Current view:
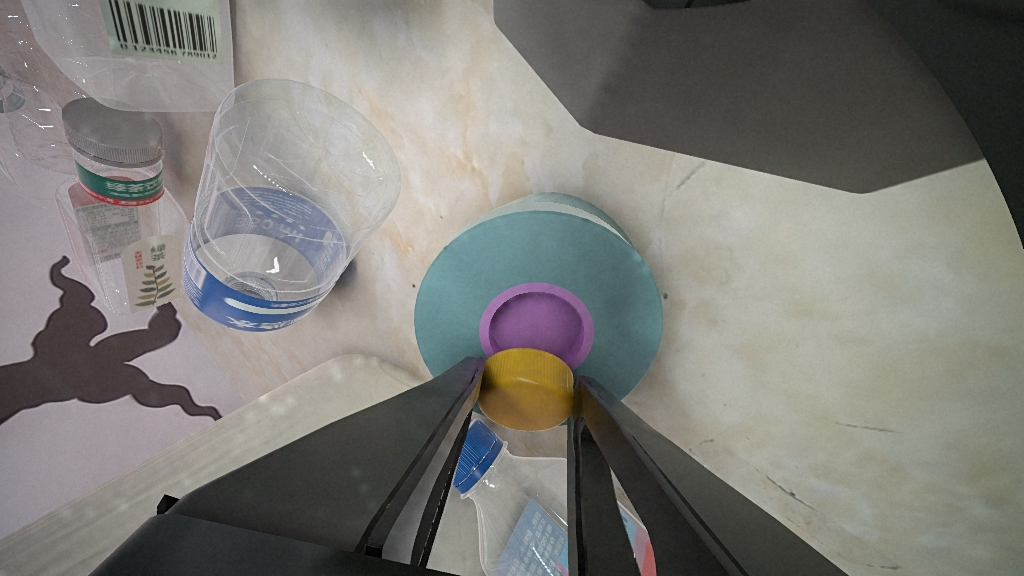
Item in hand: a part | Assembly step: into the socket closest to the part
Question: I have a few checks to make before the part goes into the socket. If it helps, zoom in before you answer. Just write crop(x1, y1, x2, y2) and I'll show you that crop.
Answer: crop(420, 270, 640, 490)
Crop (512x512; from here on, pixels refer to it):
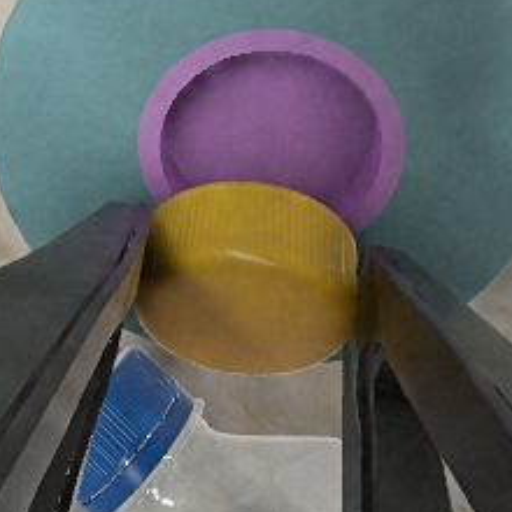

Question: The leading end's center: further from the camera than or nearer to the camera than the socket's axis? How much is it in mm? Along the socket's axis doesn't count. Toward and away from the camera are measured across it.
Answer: Further, 12.9 mm

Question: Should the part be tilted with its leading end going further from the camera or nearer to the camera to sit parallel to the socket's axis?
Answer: Further

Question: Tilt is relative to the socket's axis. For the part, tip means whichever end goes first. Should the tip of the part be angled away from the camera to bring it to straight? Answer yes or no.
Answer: yes
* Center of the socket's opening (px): (270, 152)
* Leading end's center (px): (248, 251)
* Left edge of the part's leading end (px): (143, 244)
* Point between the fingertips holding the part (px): (249, 272)
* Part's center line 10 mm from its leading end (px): (242, 315)
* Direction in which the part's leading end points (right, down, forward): [0.10, -0.64, 0.76]
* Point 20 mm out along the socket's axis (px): (272, 242)
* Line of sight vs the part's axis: 54.4 degrees
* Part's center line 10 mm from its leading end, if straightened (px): (247, 300)
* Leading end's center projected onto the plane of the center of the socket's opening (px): (248, 228)
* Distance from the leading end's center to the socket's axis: 13.2 mm
